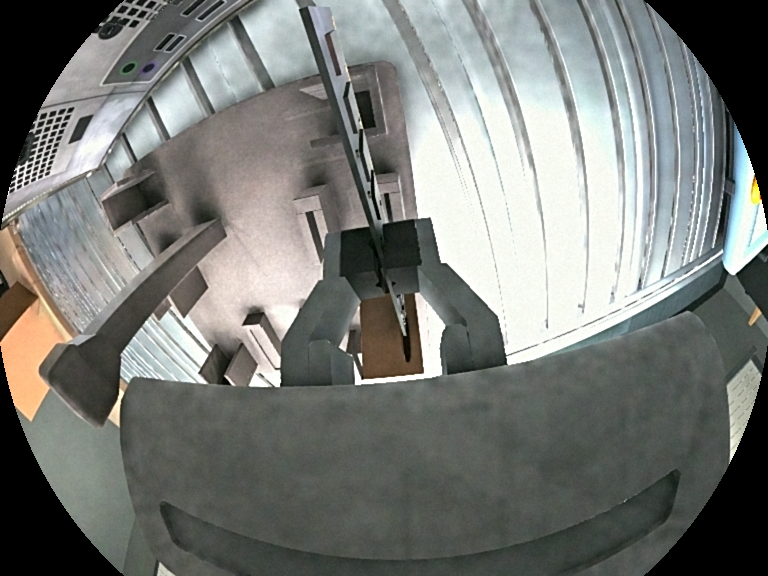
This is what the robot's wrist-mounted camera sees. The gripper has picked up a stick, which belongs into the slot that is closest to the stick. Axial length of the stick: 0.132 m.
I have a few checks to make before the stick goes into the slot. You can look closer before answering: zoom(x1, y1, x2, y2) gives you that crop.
zoom(200, 80, 500, 380)
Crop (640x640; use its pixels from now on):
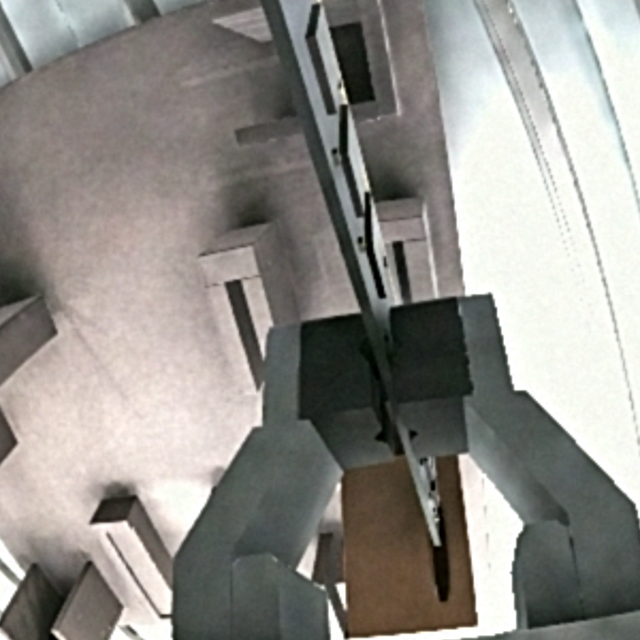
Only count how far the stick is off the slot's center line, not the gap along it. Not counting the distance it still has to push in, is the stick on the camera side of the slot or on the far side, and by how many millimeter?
On the far side, 12.1 mm.
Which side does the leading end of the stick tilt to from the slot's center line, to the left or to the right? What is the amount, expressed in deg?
0 degrees
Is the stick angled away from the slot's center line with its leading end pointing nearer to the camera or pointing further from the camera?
Nearer
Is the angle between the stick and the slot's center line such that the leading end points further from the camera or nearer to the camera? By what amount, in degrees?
5 degrees nearer
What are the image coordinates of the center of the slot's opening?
[436, 539]
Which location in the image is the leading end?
[432, 489]
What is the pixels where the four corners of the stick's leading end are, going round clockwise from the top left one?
[424, 437], [429, 437], [440, 545], [434, 546]
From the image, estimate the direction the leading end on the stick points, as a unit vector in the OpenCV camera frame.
[0.18, 0.49, 0.85]
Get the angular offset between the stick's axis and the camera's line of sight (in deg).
26
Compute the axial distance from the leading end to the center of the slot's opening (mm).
2.7
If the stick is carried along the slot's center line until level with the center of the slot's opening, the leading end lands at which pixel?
[433, 492]
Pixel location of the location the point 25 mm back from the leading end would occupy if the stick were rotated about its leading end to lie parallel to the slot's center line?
[420, 448]
